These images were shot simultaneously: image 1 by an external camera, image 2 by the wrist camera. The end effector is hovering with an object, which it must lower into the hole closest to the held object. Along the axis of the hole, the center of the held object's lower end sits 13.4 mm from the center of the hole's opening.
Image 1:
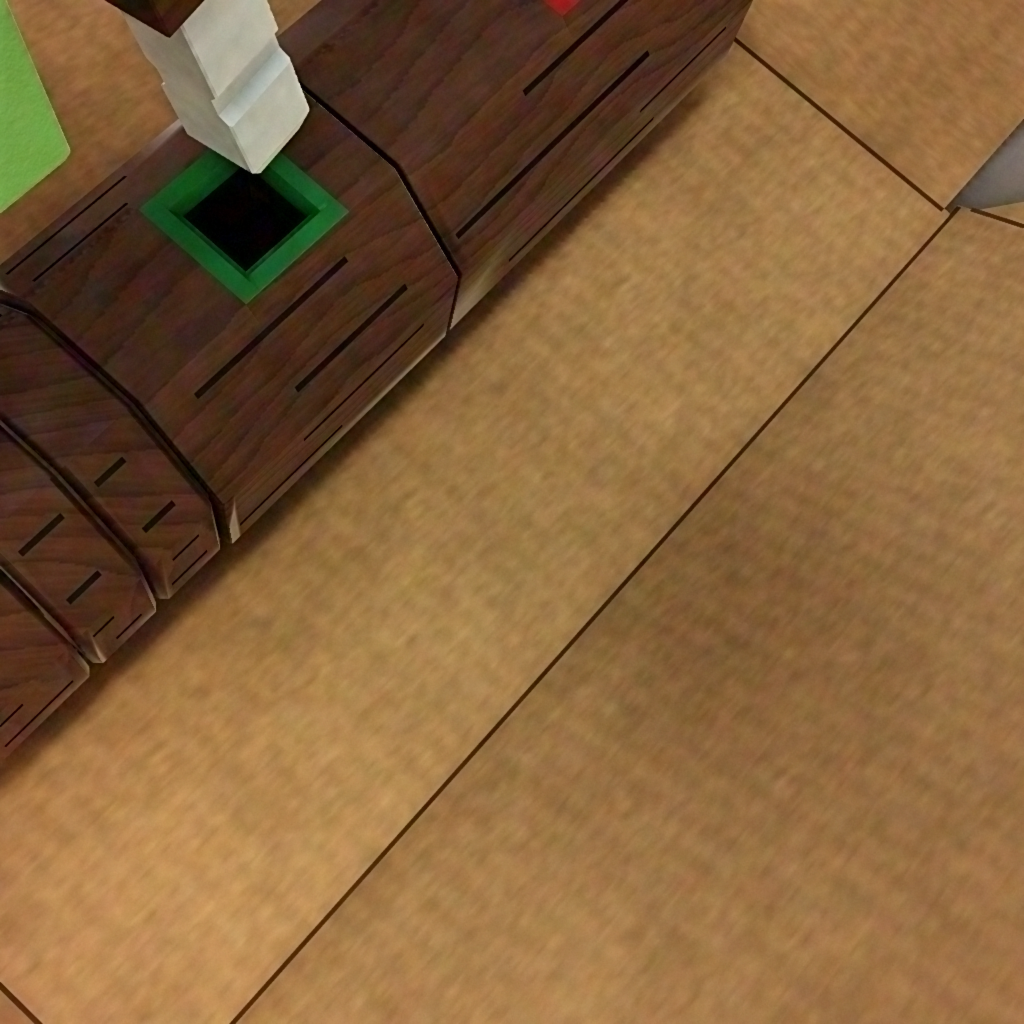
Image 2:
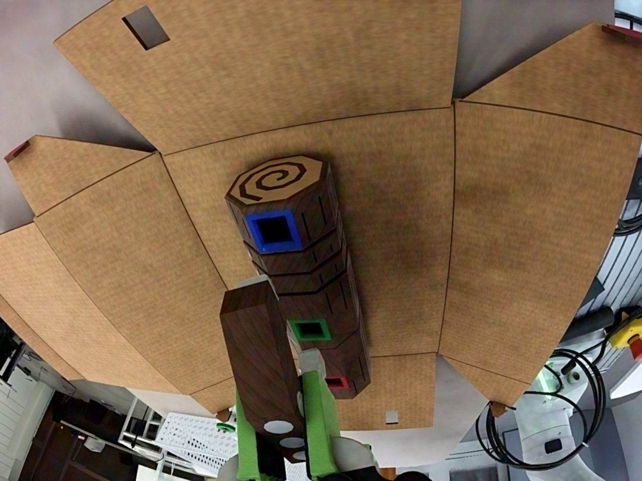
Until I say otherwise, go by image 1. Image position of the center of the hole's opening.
(244, 210)
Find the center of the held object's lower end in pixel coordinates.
(255, 137)
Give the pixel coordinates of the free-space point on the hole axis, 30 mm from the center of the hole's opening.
(234, 83)
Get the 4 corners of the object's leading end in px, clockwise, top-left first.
(251, 94), (307, 127), (260, 181), (204, 147)
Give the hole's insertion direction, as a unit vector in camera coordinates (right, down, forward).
[-0.15, 0.31, 0.94]
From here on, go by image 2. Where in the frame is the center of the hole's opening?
(310, 330)
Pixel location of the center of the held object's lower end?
(310, 353)
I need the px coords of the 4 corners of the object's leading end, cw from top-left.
(299, 350), (316, 346), (322, 356), (305, 361)
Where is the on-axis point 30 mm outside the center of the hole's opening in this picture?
(303, 376)
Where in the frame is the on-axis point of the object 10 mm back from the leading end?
(312, 367)
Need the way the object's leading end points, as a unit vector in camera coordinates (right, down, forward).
[-0.08, -0.49, 0.87]
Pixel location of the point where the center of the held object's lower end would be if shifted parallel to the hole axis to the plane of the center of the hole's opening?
(313, 334)
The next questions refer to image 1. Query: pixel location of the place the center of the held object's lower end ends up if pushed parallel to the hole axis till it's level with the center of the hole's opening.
(258, 190)
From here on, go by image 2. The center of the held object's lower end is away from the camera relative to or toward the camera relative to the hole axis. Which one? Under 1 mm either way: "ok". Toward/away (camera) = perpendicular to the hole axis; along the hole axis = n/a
away
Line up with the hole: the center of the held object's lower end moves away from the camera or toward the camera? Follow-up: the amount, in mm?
toward, 3.4 mm
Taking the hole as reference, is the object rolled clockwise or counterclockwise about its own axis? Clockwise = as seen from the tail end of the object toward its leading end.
counterclockwise
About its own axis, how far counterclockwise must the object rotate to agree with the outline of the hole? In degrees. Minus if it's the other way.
-5
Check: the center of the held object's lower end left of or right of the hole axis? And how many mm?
right, 2.1 mm
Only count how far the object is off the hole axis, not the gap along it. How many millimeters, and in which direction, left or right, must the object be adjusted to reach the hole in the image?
2.1 mm, left
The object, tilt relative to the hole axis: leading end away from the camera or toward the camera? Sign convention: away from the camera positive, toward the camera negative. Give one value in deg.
11
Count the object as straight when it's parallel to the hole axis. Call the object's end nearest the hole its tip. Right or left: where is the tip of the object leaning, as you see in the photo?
left
